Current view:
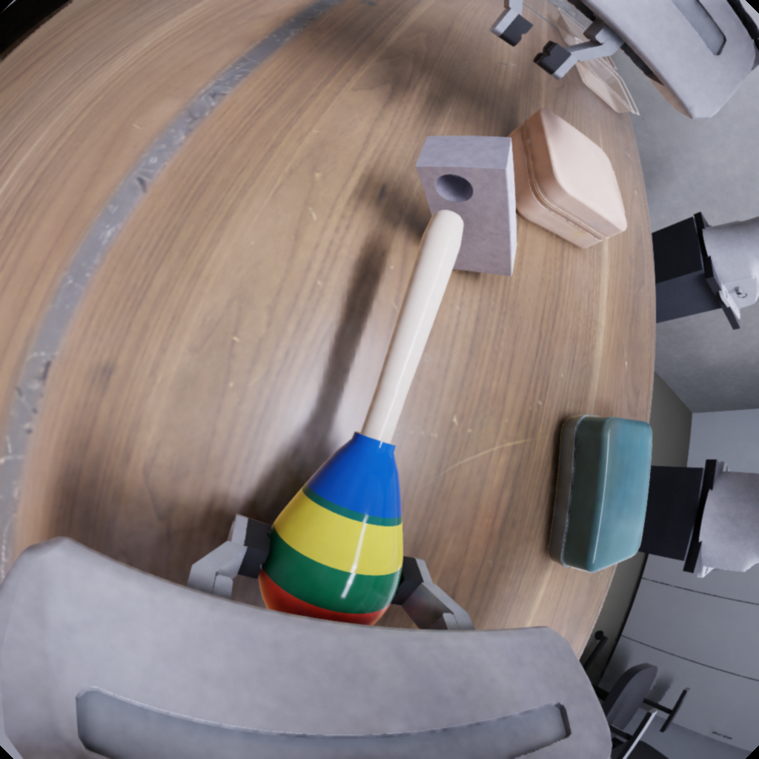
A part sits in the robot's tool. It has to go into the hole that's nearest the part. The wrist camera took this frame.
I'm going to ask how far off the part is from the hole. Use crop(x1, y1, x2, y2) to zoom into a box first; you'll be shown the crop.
crop(350, 90, 590, 330)
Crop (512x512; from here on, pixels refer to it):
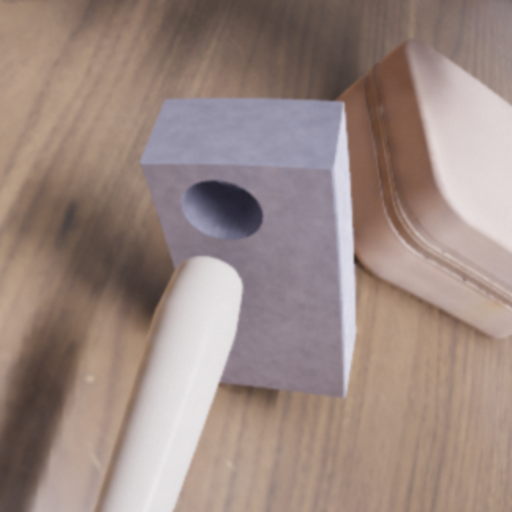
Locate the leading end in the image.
(212, 270)
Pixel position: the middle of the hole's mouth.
(221, 211)
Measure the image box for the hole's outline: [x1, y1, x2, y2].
[181, 180, 263, 239]
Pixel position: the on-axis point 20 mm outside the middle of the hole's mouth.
(203, 275)
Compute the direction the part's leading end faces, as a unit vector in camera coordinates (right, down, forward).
[0.33, -0.94, 0.10]
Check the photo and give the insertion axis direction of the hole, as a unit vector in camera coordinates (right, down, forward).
[0.30, -0.93, 0.22]
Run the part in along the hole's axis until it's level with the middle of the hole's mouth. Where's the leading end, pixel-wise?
(225, 225)
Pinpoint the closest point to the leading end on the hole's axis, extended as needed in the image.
(208, 256)
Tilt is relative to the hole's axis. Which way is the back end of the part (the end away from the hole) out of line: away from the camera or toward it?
Away from the camera
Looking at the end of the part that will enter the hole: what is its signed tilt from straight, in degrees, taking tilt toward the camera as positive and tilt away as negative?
7°
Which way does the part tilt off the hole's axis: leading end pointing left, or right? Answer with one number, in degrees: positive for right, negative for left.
2
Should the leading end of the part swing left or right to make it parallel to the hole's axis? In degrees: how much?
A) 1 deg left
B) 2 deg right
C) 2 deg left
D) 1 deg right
C
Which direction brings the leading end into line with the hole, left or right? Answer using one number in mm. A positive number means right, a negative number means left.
-1.6
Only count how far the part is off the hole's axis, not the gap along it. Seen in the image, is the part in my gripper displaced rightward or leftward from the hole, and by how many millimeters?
Rightward, 1.6 mm
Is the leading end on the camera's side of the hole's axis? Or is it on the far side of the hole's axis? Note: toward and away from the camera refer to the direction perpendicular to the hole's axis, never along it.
far side
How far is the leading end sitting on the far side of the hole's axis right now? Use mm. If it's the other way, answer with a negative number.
4.2
